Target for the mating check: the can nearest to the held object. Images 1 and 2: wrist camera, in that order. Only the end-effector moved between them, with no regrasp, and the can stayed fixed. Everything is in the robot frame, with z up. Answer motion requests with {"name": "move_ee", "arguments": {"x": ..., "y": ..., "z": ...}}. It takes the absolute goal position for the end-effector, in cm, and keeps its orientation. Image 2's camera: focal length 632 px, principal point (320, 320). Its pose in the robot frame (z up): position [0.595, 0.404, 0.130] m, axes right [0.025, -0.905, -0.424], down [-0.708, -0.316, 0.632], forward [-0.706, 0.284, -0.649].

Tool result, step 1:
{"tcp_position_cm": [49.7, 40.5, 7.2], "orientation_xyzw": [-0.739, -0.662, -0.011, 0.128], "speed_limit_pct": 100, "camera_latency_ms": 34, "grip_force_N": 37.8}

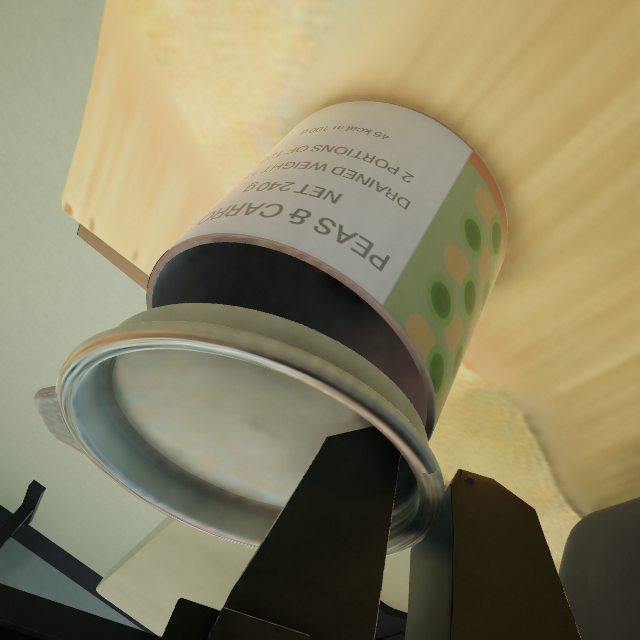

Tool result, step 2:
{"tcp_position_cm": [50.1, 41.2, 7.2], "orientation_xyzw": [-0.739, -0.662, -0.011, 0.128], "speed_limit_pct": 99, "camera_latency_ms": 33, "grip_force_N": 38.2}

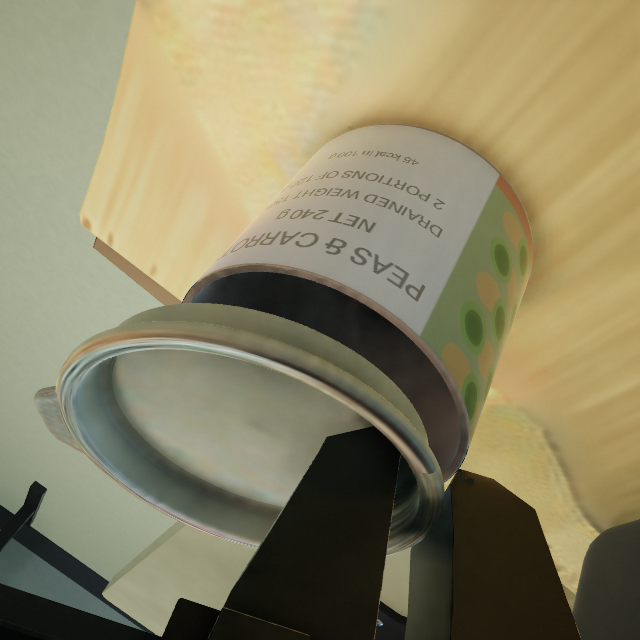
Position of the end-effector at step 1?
[49.7, 40.5, 7.2]
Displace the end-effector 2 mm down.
{"name": "move_ee", "arguments": {"x": 50.1, "y": 41.2, "z": 7.0}}
